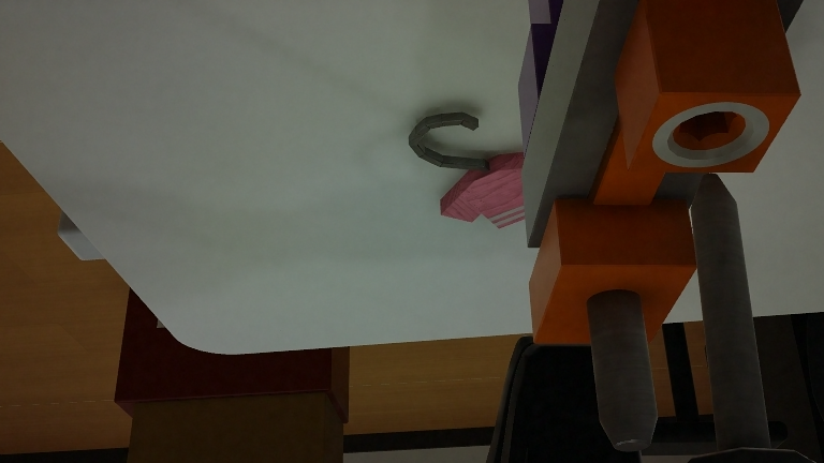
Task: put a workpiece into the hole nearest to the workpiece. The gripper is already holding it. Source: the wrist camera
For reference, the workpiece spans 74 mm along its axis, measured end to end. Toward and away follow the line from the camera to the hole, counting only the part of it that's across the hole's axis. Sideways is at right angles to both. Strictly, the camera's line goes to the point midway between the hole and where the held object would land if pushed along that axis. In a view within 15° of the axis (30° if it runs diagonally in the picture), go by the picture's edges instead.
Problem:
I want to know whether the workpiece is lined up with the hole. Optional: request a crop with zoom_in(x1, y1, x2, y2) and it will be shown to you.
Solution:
zoom_in(464, 0, 824, 360)
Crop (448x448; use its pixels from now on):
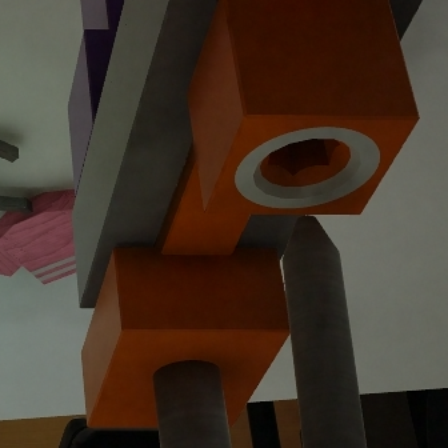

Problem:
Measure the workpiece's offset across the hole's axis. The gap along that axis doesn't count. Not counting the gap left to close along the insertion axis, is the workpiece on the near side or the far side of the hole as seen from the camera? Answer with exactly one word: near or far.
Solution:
far

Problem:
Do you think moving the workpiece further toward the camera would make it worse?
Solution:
No

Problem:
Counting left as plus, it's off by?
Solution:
1.0 mm

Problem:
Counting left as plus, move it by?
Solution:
-1.0 mm

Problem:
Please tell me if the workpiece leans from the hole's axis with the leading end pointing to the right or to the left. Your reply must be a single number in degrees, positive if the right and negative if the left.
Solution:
3

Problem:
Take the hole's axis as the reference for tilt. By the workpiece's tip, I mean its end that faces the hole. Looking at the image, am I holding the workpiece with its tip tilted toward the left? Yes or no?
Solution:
No

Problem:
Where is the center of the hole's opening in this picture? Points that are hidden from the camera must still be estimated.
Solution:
(306, 169)

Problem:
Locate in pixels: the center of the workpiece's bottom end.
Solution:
(305, 218)

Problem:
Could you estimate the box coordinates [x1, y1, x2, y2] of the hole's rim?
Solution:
[257, 141, 356, 195]

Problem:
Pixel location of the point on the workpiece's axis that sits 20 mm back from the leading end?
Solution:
(326, 385)

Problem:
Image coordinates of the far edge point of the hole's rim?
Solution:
(311, 194)

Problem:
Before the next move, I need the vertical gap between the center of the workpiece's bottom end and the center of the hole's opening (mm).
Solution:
2.7 mm

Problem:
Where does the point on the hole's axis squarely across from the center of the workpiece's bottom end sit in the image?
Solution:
(310, 191)

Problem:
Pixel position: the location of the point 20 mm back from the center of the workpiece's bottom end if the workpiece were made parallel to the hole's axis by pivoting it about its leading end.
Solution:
(338, 384)

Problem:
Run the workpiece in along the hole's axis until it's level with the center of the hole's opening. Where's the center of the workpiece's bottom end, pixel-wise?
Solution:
(301, 197)
